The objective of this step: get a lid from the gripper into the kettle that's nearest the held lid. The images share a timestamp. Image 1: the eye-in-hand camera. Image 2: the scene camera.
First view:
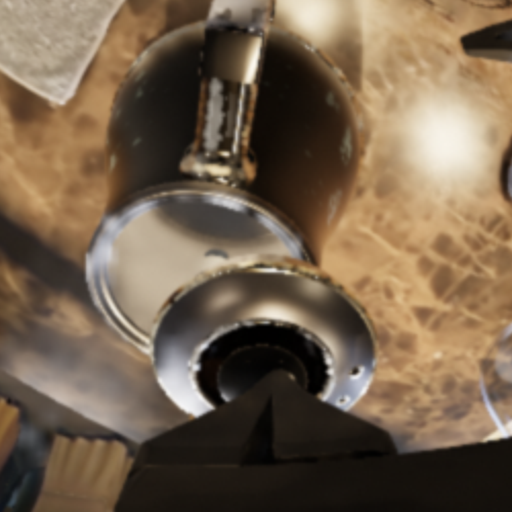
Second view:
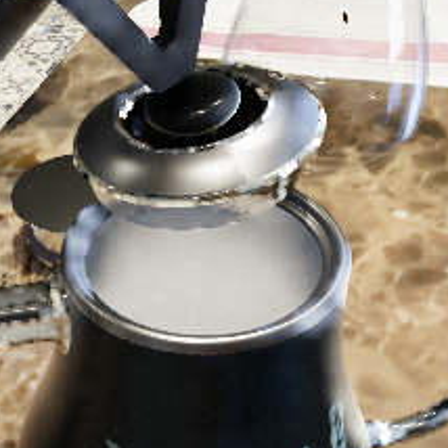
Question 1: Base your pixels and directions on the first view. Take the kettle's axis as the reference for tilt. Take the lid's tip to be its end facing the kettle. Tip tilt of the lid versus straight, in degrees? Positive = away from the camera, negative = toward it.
+5.9°
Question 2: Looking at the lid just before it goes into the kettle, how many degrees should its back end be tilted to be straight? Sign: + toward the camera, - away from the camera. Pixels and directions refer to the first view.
-5.9°
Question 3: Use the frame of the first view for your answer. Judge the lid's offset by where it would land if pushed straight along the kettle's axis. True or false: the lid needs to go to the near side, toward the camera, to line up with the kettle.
True
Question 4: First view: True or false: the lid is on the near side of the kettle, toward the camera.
False
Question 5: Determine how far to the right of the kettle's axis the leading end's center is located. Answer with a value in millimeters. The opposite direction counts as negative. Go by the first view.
26
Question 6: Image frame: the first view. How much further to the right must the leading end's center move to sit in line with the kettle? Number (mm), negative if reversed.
-26
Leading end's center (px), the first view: (264, 335)
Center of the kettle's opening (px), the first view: (199, 294)
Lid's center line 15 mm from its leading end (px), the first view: (263, 363)
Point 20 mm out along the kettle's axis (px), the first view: (191, 331)
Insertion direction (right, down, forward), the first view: [0.09, -0.59, 0.80]
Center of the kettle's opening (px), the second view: (200, 245)
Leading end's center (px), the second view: (195, 166)
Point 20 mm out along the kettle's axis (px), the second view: (203, 193)
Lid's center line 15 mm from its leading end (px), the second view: (193, 127)
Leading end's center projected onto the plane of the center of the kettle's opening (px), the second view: (194, 197)
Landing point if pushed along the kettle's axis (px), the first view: (266, 312)
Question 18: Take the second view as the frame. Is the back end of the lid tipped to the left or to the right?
left
